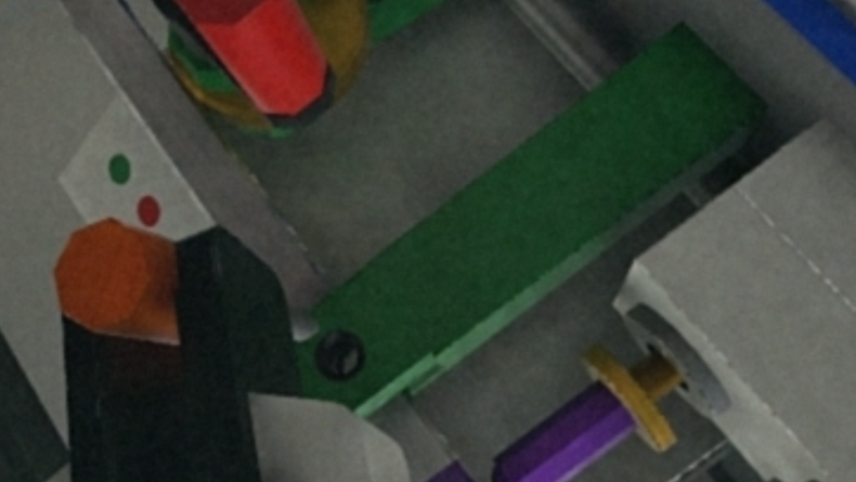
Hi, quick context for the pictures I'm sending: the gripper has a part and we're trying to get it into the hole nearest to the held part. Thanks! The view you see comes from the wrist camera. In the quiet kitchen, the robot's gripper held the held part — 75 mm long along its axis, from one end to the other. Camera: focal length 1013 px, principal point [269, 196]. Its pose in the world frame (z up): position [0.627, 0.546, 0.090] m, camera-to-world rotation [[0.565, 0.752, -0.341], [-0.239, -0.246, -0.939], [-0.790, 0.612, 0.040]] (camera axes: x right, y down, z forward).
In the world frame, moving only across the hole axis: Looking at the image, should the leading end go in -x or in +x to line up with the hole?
+x
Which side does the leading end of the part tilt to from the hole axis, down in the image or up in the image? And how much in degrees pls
up, 2 deg
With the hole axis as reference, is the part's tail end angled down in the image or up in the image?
down
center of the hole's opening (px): [339, 355]
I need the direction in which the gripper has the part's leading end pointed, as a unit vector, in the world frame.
[0.06, -0.99, -0.14]
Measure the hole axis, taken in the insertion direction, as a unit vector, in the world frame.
[0.00, -1.00, 0.00]
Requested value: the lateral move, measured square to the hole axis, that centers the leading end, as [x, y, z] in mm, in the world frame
[4.4, 0.0, 0.3]
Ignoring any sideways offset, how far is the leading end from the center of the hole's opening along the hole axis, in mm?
Hard to tell when looking along the axis: roughly 8 to 29 mm. A side view would settle it.
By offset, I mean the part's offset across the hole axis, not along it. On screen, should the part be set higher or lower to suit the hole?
lower
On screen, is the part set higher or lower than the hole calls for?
higher
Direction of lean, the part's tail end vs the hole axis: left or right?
left
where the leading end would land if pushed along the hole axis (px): [328, 337]
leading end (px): [311, 327]
